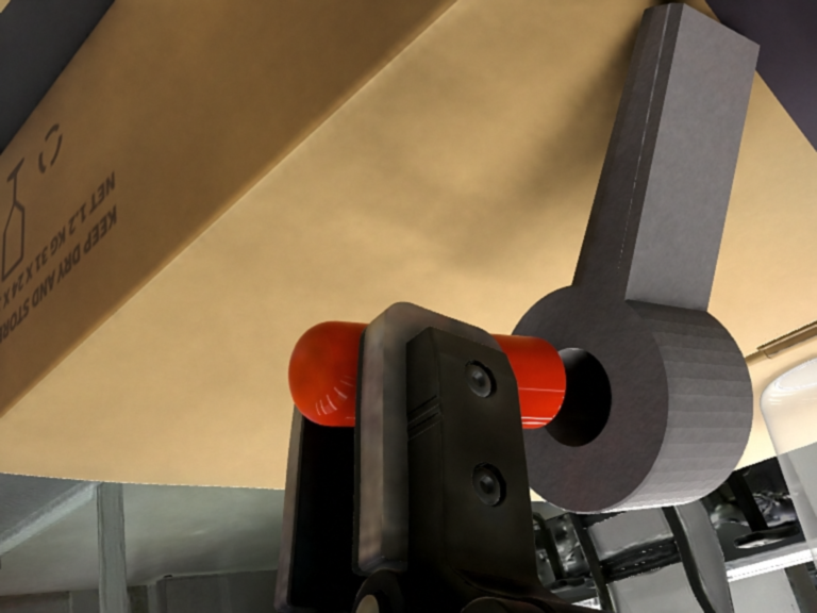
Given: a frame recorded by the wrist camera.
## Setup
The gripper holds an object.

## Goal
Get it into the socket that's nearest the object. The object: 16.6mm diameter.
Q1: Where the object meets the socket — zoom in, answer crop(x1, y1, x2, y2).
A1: crop(260, 123, 750, 613)
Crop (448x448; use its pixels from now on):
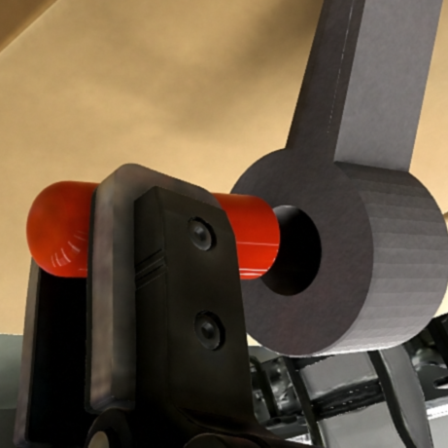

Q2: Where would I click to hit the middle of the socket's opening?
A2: (285, 250)

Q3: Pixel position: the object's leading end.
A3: (250, 237)

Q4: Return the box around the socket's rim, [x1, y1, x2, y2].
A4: [253, 205, 321, 295]

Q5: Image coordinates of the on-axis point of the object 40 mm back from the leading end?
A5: (78, 229)

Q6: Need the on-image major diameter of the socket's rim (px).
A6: 90 px

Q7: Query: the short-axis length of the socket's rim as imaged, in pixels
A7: 68 px

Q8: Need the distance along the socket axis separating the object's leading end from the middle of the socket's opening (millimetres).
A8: 6 mm

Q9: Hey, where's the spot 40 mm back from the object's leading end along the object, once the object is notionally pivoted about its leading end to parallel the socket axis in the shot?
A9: (80, 229)

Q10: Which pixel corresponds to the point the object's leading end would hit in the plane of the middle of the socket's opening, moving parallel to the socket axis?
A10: (272, 238)

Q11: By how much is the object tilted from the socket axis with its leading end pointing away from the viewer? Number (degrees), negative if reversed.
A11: -0.9

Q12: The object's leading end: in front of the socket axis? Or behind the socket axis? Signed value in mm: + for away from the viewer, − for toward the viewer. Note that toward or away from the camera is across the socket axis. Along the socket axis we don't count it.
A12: 4

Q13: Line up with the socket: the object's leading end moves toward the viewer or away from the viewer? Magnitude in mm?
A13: toward, 4 mm
